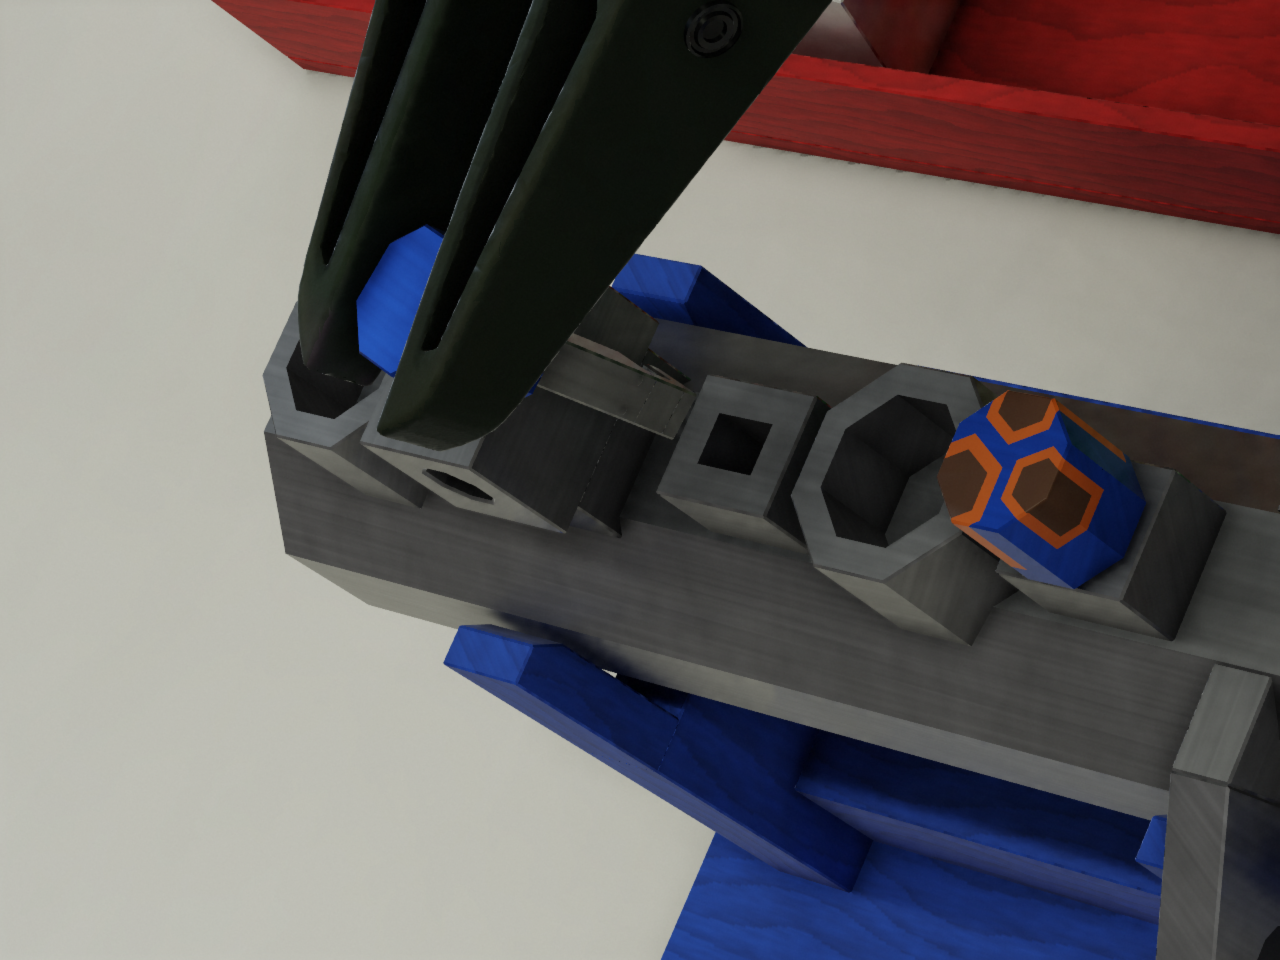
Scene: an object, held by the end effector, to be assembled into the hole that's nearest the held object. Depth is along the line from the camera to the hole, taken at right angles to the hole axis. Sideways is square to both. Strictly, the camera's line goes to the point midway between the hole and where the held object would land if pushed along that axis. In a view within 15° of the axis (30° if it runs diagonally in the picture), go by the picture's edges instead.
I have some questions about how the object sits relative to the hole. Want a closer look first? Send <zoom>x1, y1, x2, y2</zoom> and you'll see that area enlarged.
<zoom>560, 260, 870, 570</zoom>
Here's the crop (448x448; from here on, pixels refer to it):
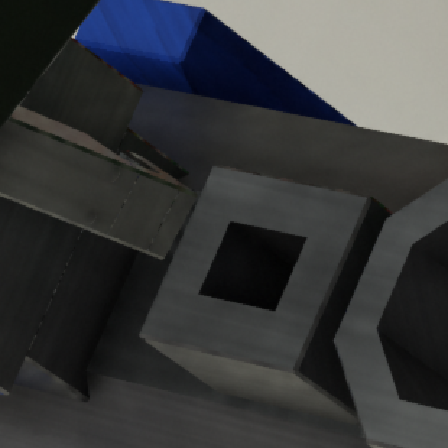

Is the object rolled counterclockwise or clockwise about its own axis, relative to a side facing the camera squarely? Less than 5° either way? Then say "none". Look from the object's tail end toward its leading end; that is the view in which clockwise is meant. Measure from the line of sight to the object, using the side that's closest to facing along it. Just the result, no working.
Clockwise

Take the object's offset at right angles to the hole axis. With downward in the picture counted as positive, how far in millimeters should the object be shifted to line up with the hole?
-1.0 mm

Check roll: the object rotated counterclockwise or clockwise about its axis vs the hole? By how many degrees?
Clockwise, 16°

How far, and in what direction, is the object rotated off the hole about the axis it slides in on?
16 degrees clockwise

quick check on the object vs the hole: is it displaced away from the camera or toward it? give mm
toward the camera, 2.6 mm

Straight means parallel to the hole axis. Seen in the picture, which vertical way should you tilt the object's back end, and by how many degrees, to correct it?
Up, 10°

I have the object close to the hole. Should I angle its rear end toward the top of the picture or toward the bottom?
Top

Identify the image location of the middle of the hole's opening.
[252, 266]

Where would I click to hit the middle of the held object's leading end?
[153, 208]

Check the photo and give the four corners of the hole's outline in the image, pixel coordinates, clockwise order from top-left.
[230, 220], [308, 237], [275, 312], [197, 294]

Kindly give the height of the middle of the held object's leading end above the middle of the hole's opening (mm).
15.4 mm

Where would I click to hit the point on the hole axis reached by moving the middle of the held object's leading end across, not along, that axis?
[142, 185]

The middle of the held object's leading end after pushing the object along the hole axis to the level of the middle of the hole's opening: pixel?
[264, 288]
